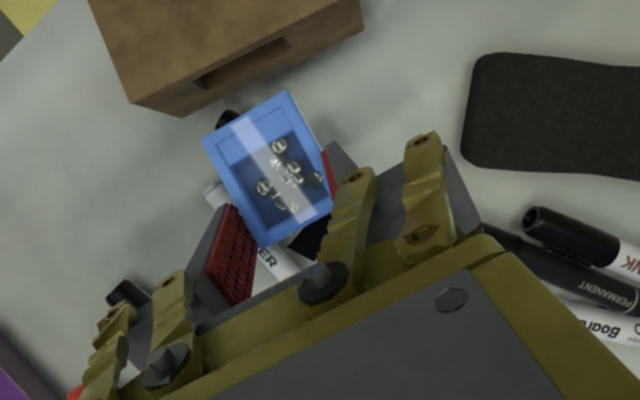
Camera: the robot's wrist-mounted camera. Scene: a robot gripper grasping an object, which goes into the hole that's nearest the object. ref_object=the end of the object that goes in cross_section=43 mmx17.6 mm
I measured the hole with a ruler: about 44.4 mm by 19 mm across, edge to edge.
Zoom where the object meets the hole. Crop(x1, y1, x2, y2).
crop(90, 20, 390, 320)
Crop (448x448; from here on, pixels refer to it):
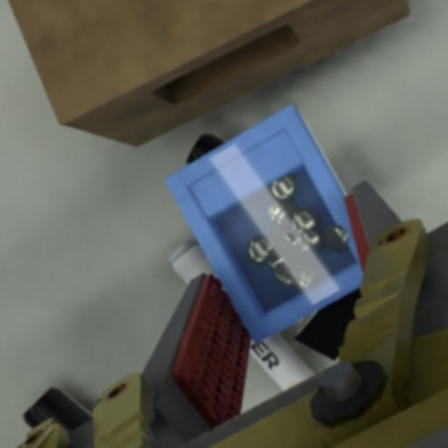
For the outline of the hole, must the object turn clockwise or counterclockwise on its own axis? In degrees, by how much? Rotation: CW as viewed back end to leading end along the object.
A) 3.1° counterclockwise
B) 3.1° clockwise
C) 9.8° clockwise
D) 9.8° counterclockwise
A
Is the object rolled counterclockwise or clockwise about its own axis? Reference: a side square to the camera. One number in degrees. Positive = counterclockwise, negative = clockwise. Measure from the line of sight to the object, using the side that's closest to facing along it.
+9.2
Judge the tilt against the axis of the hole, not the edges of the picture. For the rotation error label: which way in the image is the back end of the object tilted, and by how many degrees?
Right, 6.2°
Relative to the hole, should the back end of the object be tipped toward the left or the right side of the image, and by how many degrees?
Toward the left side, 6.2 degrees
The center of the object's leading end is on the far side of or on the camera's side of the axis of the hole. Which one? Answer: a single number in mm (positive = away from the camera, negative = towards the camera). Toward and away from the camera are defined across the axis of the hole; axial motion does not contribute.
0
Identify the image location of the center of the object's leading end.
(234, 144)
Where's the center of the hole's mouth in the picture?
(227, 67)
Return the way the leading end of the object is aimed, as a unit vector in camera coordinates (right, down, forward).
[-0.48, -0.88, 0.02]
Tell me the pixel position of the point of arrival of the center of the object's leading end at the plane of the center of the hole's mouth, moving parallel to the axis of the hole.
(205, 75)
